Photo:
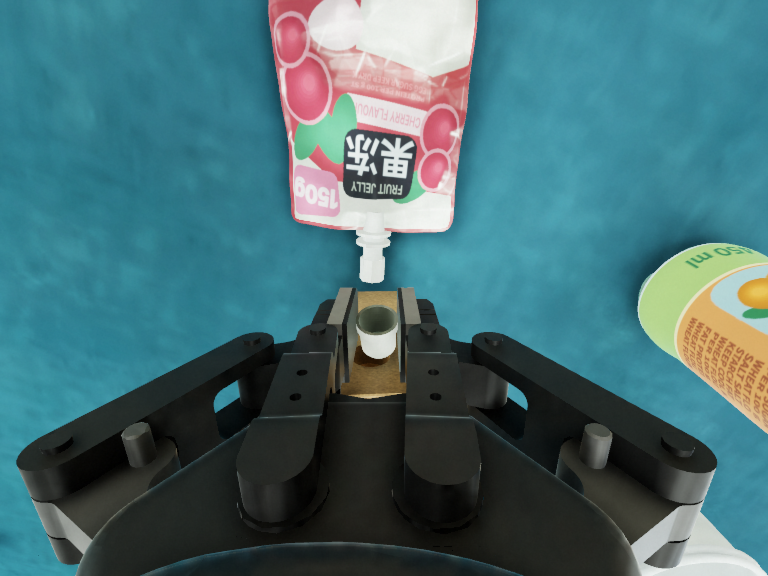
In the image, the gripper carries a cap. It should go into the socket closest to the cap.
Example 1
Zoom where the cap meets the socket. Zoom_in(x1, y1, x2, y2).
zoom_in(330, 270, 430, 370)
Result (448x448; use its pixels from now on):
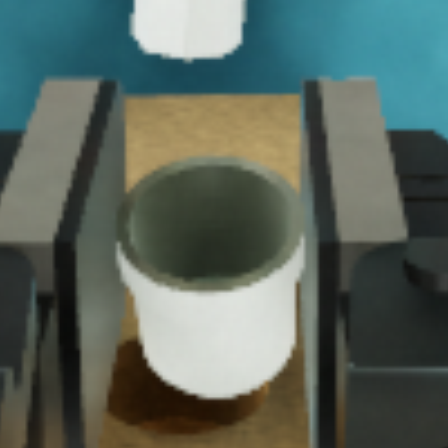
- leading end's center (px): x=219, y=347
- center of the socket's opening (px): x=180, y=380
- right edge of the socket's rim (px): x=271, y=382
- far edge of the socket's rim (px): x=182, y=331
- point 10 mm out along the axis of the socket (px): x=181, y=287
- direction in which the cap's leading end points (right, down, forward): [0.04, 0.75, 0.65]
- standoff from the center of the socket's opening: 1.9 mm
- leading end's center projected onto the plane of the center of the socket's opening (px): x=219, y=364
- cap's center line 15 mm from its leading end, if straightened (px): x=223, y=205

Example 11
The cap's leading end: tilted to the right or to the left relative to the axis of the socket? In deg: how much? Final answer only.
right, 4 degrees

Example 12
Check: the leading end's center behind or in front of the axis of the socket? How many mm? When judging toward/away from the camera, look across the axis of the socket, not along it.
behind, 2.9 mm

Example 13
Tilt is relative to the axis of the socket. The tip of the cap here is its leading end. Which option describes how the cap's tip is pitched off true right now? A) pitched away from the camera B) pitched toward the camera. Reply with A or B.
A

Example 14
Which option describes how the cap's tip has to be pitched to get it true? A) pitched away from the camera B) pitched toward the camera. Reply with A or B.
B
